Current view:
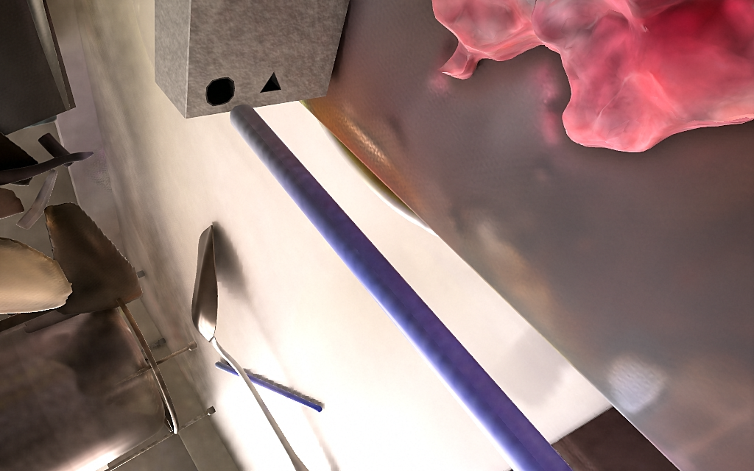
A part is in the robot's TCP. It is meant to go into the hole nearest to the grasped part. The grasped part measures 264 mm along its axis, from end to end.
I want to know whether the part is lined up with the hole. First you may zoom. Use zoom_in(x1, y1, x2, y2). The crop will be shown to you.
zoom_in(140, 60, 280, 200)
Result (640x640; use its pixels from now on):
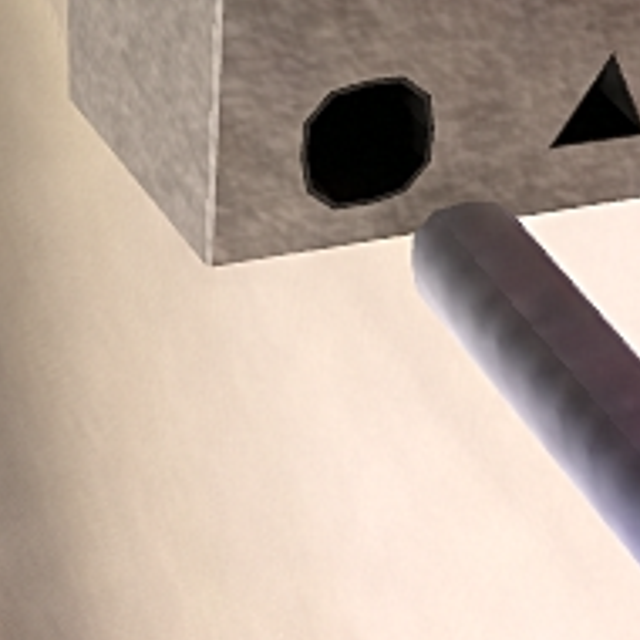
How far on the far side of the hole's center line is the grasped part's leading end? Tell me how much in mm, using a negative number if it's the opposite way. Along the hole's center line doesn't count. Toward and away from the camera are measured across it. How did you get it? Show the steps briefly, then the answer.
Leading end at [458, 244], hole at [368, 143]
Gap along the axis ≈ 9.6 mm
Pushed straight in, it lands at [381, 159]
Its miss has a component of 20.7 px farther from the camera
Scale that way ≈ 12.52 px/mm
Offset = 20.7 / 12.52 = 1.7 mm
Answer: 1.7
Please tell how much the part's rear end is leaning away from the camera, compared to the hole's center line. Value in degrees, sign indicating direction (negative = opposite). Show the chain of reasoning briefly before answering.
If it were straight, the part would be seen about 45° from end-on
It's seen about 35° from end-on
Its rear end leans 45 - 35 = 10° closer to the camera, so its leading end points farther from the camera
Answer: -10
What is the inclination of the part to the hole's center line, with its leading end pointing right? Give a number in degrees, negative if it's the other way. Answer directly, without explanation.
1
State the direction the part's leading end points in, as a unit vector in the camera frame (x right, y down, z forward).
[-0.55, -0.60, 0.59]
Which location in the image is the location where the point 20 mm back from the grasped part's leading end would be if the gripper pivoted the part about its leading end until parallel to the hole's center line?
[631, 436]
